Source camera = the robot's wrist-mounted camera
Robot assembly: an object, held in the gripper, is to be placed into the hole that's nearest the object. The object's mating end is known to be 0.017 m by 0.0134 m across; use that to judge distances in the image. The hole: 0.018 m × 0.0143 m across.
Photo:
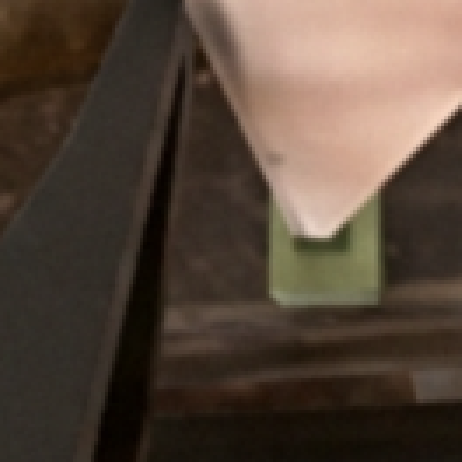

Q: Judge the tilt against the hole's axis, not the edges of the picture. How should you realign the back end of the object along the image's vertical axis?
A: Tilt it down

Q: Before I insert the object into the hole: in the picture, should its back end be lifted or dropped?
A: Dropped

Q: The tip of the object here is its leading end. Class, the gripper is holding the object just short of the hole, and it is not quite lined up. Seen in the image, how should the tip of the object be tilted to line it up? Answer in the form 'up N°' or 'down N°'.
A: up 2.7°

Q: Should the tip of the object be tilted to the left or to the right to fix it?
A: The tip should be tilted to the right.

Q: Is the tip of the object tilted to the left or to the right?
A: The tip is tilted to the left.
